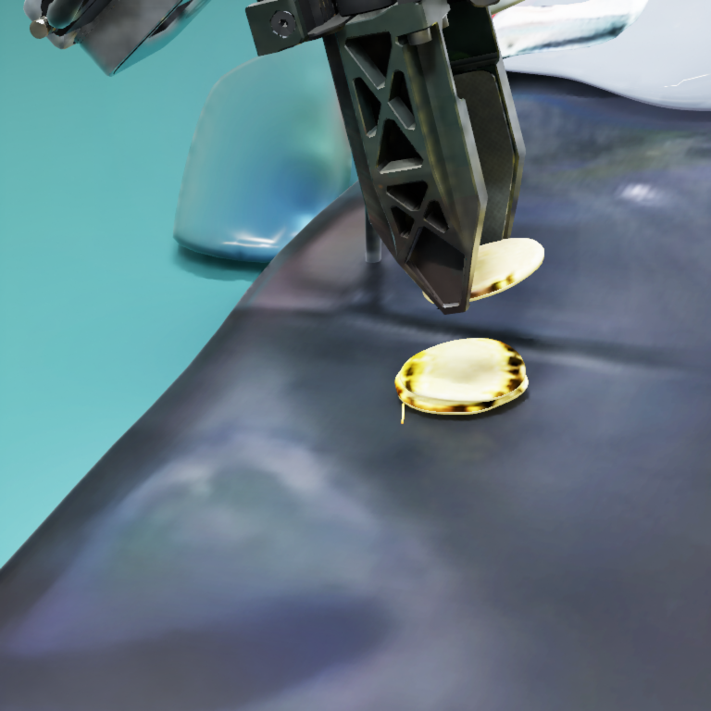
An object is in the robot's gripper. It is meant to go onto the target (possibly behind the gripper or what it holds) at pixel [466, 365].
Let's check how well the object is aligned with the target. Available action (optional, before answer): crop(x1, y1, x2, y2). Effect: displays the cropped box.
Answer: crop(290, 190, 600, 500)
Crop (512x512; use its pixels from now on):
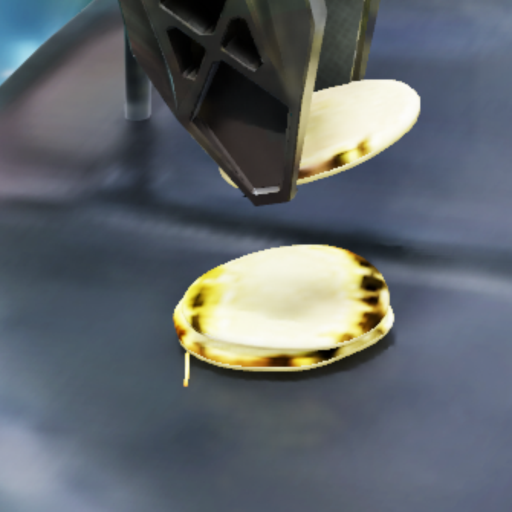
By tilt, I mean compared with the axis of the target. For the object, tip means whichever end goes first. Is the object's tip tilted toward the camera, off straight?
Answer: Yes.
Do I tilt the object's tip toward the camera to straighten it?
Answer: No.
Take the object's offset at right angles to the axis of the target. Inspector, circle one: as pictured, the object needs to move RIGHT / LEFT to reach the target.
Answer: Left
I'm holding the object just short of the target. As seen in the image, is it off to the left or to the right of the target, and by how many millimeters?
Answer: To the right, 6.0 mm
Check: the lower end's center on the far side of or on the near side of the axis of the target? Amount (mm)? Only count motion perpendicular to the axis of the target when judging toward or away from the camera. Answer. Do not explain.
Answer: near side, 1.3 mm
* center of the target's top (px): x=292, y=289
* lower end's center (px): x=323, y=143
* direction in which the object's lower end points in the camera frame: [0.36, 0.86, 0.36]
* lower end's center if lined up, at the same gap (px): x=284, y=142
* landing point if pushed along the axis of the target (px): x=330, y=291
